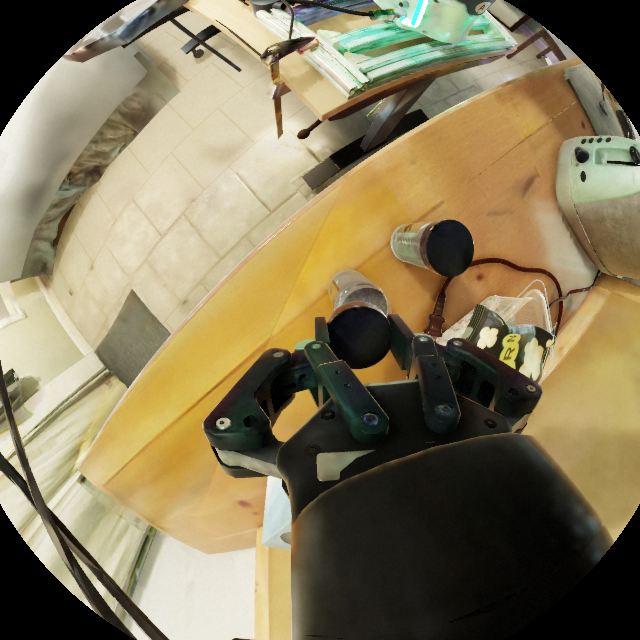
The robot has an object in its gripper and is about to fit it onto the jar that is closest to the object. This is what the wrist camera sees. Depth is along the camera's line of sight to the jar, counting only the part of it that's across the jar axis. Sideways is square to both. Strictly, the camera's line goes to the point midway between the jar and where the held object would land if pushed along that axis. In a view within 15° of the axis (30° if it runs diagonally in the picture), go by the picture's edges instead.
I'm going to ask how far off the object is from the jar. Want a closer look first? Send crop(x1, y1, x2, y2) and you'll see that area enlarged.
crop(300, 250, 440, 390)
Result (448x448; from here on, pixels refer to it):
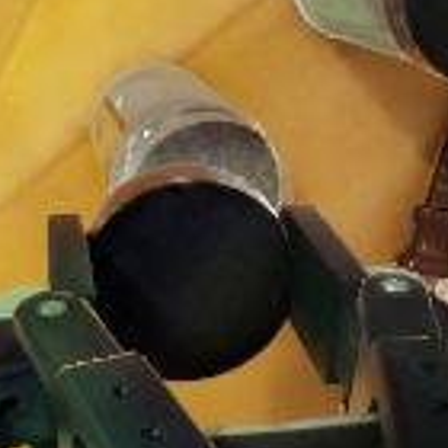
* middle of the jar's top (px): (205, 194)
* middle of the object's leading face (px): (183, 262)
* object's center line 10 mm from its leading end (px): (189, 282)
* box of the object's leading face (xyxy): [79, 162, 283, 353]
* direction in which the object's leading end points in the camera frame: [0.01, -0.35, 0.94]
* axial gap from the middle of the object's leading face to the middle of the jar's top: 21.8 mm
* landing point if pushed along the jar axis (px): (166, 229)
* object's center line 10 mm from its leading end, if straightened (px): (192, 280)
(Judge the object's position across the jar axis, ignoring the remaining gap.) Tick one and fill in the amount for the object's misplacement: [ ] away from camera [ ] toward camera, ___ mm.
Away from camera, 2.4 mm
